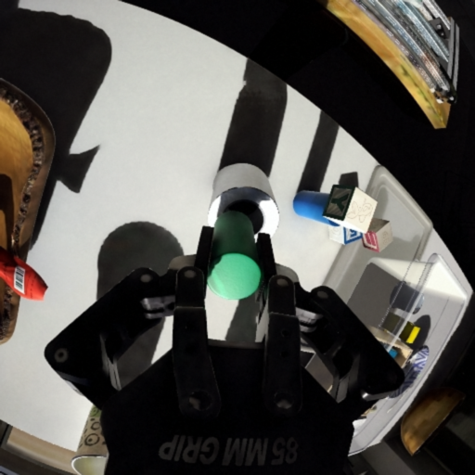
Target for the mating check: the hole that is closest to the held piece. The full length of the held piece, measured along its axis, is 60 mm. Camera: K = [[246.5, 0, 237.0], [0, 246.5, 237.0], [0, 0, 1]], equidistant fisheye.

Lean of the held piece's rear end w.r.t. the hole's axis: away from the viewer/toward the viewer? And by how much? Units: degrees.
9° toward

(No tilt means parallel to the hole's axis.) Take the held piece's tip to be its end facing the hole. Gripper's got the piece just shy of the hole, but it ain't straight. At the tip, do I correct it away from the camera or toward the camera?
Toward

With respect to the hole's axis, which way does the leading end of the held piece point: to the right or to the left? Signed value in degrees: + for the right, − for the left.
-1

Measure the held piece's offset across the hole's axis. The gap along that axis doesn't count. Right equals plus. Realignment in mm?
8 mm

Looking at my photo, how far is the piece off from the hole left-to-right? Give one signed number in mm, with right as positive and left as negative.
-8 mm

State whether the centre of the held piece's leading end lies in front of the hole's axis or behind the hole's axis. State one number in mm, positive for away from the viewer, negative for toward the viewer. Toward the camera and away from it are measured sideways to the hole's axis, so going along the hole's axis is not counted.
+5

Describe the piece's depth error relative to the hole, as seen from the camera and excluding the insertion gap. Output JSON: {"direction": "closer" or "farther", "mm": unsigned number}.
{"direction": "farther", "mm": 5}
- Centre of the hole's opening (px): [243, 220]
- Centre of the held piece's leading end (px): [233, 229]
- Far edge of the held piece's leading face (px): [233, 247]
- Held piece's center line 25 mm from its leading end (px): [233, 245]
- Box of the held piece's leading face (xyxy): [213, 210, 252, 247]
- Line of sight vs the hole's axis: 29°
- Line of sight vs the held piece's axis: 23°
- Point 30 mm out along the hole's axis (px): [244, 243]
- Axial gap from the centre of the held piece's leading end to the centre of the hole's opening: 6 mm
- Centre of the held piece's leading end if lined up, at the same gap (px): [243, 224]
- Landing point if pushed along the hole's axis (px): [233, 225]
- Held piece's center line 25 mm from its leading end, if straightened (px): [232, 250]
